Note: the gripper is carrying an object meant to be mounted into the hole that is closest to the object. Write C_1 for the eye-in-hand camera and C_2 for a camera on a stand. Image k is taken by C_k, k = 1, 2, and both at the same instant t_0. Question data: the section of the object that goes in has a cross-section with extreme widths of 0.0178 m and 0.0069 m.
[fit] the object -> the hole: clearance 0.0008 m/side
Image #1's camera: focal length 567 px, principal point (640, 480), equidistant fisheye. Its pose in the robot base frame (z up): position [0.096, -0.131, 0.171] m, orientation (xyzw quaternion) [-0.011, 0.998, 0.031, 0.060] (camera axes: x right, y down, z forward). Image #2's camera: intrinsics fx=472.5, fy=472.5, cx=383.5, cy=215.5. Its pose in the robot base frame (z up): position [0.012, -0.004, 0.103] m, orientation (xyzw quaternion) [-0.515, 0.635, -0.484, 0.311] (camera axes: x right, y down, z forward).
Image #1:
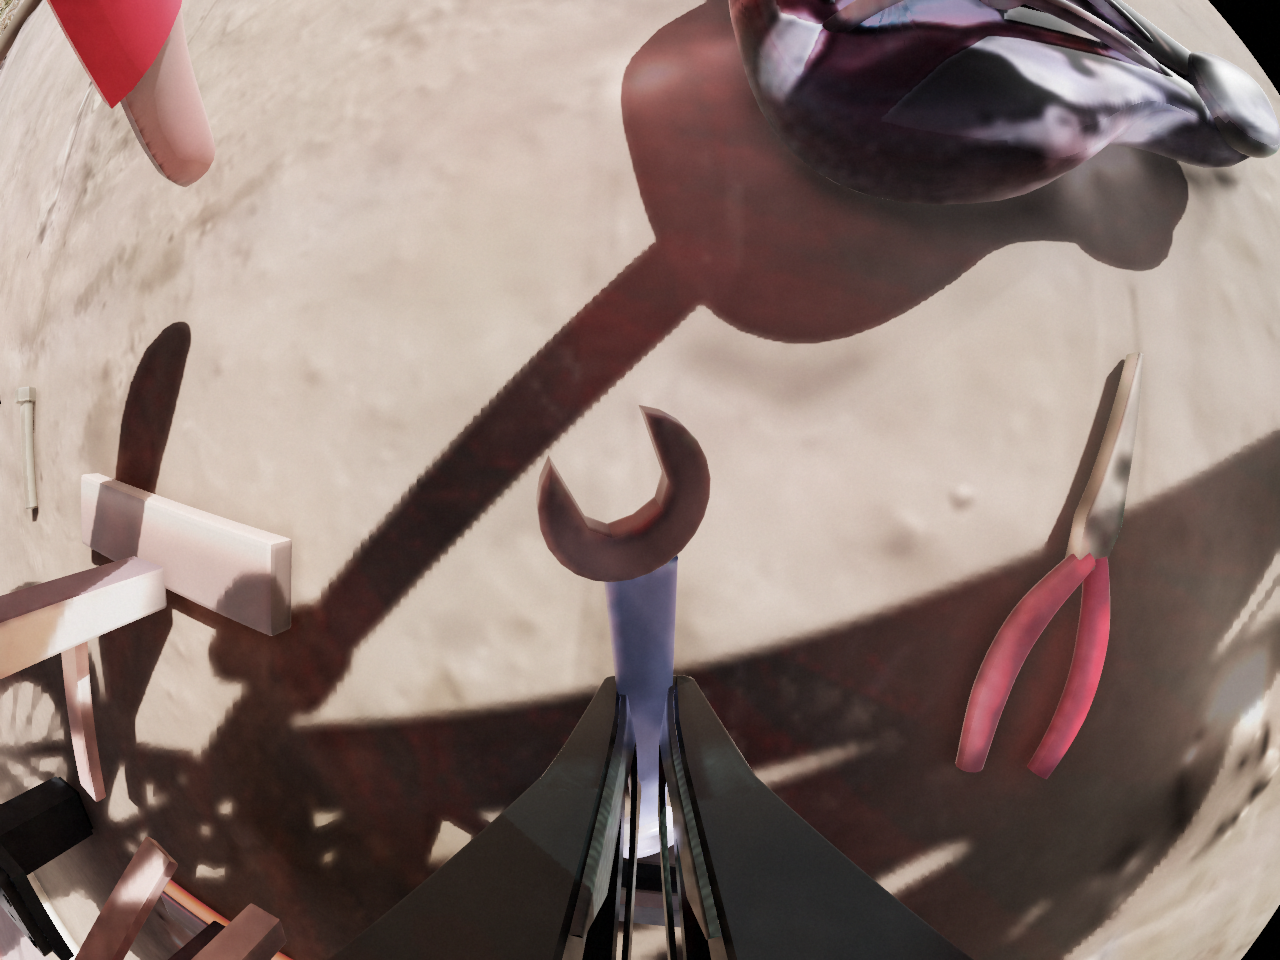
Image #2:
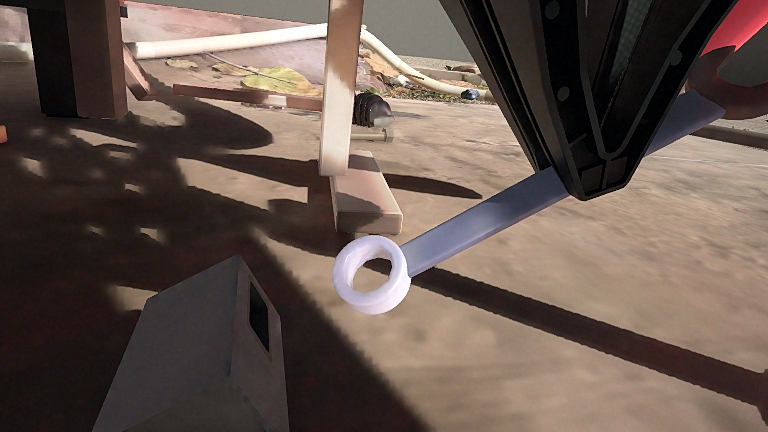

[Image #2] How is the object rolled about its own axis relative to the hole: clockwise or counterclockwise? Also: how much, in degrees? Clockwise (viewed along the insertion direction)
counterclockwise, 29.4°

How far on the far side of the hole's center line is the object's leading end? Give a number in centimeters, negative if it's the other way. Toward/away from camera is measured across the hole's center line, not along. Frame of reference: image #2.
0.3

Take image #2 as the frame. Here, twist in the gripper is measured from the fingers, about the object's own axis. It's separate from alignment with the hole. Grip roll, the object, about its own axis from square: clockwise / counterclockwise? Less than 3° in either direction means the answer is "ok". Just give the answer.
counterclockwise

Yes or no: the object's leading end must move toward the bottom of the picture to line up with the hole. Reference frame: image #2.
no

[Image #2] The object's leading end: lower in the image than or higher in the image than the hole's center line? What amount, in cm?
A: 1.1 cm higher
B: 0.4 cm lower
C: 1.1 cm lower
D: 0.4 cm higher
B

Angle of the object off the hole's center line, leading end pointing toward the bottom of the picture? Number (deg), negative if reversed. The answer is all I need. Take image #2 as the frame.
0.9

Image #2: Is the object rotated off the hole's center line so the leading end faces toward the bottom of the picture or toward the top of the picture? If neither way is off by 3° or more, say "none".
none
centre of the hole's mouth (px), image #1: (649, 877)
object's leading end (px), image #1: (649, 844)
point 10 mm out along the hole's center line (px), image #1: (649, 867)
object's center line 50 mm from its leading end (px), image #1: (645, 760)
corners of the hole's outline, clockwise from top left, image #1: (618, 860), (684, 867), (681, 893), (614, 886)
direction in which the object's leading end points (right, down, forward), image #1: [0.03, 0.83, 0.55]
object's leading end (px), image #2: (337, 292)
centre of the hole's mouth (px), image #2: (259, 314)
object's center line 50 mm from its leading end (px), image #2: (523, 194)
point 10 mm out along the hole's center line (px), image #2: (299, 294)
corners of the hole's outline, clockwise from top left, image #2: (250, 279), (267, 306), (269, 354), (249, 324)
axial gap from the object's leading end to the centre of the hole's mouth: 1.8 cm
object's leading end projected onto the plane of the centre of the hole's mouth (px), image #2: (268, 327)
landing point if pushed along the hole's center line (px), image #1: (649, 863)
